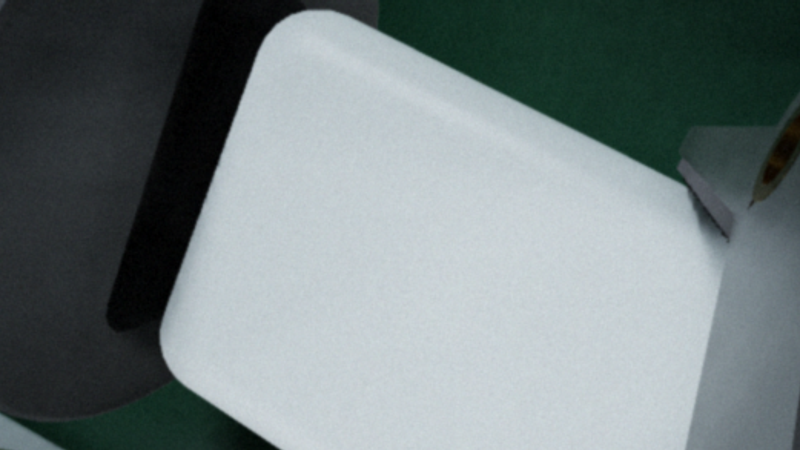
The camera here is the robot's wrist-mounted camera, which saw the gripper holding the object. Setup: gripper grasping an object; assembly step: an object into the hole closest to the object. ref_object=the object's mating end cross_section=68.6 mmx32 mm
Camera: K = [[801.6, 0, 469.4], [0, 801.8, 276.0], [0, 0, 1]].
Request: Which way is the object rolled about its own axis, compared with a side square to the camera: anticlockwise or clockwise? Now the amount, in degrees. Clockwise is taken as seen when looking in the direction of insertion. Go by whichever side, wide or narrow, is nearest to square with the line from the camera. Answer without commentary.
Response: Anticlockwise, 20 degrees

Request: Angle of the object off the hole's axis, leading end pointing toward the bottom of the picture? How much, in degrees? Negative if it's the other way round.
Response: -1

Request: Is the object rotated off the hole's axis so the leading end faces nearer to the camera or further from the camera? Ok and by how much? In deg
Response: 0 degrees

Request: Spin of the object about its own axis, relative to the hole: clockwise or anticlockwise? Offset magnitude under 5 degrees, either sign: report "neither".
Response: neither

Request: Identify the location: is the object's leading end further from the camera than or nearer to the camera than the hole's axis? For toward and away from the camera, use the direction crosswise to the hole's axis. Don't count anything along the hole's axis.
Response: Nearer

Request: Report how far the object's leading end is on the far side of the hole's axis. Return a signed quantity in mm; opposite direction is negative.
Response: -8.1
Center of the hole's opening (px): [213, 161]
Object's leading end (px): [246, 183]
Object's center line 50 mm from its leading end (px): [488, 323]
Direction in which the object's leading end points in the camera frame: [-0.85, -0.48, 0.22]
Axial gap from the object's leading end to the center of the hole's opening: 12.6 mm
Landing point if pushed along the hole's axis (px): [190, 152]
